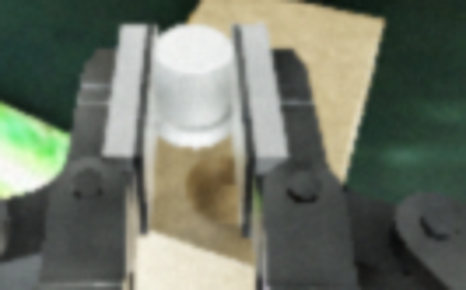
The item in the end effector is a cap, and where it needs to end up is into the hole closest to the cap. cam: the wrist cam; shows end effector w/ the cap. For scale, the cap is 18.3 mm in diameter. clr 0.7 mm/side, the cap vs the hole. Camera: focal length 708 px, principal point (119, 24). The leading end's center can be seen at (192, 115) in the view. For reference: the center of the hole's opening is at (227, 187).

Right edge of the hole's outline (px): (270, 190)
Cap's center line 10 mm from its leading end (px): (192, 80)
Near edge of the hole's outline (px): (226, 223)
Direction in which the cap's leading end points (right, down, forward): [0.05, 0.79, 0.62]
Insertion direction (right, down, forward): [0.05, 0.78, 0.63]
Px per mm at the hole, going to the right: 4.3
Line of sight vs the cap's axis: 45°
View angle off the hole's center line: 38°
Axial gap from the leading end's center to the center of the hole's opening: 26.6 mm
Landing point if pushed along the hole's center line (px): (190, 194)
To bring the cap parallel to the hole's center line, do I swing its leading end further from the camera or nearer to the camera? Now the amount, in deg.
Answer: 1° further
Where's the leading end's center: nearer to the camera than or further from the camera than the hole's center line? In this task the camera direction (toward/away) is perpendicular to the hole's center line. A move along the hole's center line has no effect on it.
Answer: Nearer
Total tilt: 1°
